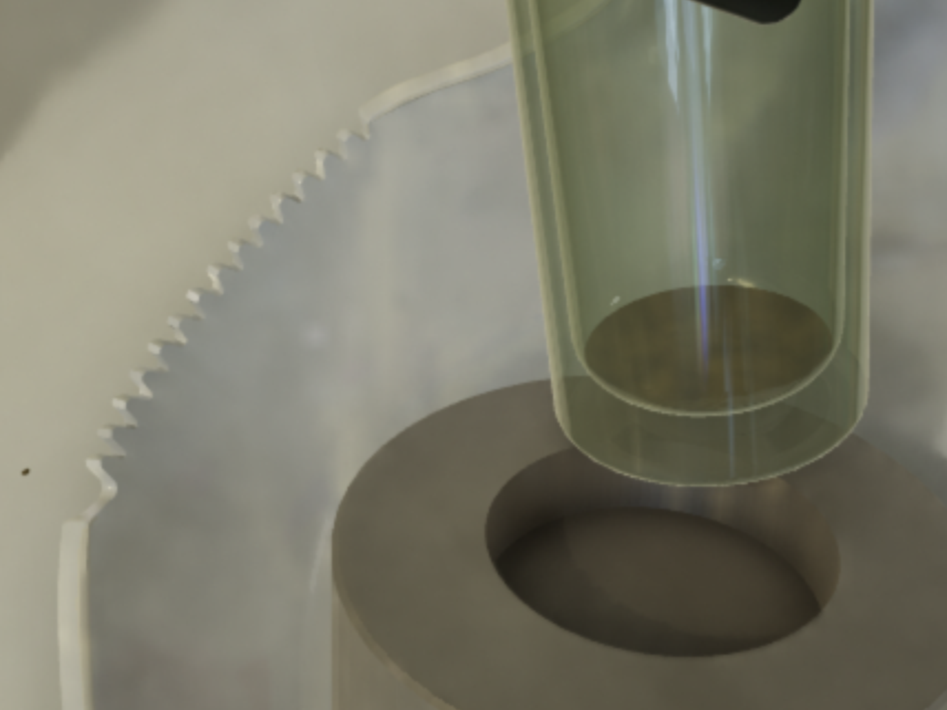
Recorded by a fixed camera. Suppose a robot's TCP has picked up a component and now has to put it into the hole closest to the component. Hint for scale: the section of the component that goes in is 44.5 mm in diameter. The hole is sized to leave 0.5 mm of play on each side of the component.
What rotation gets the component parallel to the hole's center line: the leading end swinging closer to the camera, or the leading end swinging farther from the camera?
Closer
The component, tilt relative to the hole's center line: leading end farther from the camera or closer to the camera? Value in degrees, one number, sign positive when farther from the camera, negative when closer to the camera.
3
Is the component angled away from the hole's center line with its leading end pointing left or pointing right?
Right
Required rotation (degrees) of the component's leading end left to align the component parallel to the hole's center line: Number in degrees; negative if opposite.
10
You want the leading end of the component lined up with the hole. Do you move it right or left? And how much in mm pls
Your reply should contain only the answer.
4 mm left
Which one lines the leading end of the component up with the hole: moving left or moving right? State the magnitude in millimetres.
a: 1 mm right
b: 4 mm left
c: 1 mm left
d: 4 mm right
b
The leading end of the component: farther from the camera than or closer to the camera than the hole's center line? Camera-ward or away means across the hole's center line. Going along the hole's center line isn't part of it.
Farther
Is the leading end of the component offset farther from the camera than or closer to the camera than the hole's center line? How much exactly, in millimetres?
27 mm farther
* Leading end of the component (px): (711, 400)
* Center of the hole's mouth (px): (664, 536)
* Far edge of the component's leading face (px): (720, 323)
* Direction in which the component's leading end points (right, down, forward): [0.06, 0.85, 0.52]
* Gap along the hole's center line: 5 mm
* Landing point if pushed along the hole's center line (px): (706, 429)
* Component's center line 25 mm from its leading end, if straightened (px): (734, 242)
